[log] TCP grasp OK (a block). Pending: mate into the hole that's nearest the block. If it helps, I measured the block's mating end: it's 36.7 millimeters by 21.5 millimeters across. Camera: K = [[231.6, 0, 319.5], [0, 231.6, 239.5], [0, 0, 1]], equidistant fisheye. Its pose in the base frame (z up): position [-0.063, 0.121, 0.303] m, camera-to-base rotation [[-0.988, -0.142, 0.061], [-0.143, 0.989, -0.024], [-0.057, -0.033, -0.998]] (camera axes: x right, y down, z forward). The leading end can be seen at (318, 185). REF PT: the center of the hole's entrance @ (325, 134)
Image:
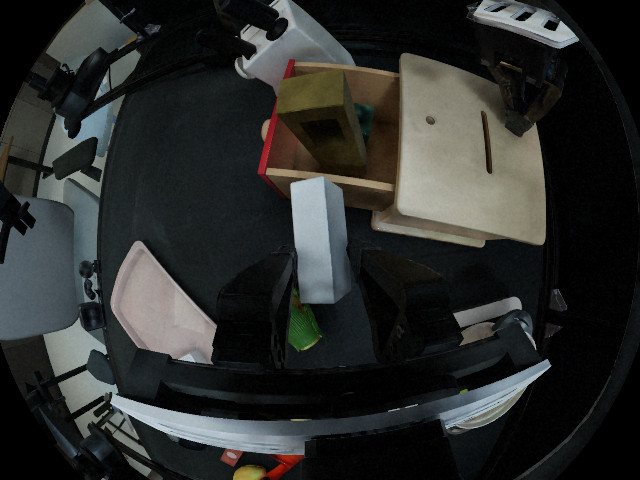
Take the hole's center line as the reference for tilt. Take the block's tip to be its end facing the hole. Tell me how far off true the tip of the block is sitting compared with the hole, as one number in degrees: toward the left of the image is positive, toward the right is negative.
7°
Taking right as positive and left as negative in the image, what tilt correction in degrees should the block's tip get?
7°
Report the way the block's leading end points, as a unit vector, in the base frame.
[0.23, -0.97, 0.01]
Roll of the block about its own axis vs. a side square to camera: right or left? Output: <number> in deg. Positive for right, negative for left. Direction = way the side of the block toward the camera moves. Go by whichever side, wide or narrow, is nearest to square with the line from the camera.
-22
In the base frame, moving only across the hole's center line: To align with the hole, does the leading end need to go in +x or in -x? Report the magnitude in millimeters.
3.3 mm -x
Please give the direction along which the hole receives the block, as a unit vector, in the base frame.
[0.10, -0.99, 0.00]
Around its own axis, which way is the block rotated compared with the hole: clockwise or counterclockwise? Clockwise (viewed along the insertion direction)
Counterclockwise
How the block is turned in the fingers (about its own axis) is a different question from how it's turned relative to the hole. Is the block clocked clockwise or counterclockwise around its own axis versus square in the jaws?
Counterclockwise
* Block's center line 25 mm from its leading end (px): (321, 224)
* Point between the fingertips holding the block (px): (322, 243)
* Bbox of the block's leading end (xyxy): [289, 175, 342, 193]
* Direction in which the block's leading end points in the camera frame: [-0.09, -1.00, 0.03]
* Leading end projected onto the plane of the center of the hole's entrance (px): (320, 134)
